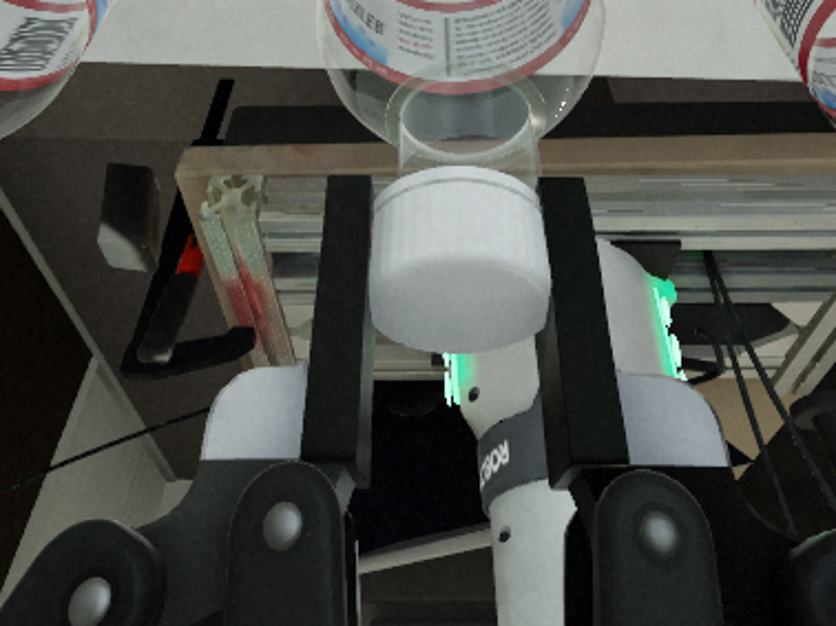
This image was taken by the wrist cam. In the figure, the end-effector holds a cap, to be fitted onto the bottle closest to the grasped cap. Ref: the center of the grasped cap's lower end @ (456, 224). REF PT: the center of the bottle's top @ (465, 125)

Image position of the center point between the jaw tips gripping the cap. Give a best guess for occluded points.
(454, 209)

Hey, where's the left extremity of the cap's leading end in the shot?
(368, 227)

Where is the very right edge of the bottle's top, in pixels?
(547, 121)

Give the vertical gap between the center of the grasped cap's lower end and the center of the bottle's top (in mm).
21.7

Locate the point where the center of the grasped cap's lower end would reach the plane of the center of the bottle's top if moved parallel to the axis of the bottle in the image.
(452, 125)

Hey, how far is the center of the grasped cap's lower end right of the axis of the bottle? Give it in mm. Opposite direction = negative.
-2.5

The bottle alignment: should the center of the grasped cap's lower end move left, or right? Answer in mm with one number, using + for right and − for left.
+2.5

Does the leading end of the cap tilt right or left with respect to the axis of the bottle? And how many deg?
0°
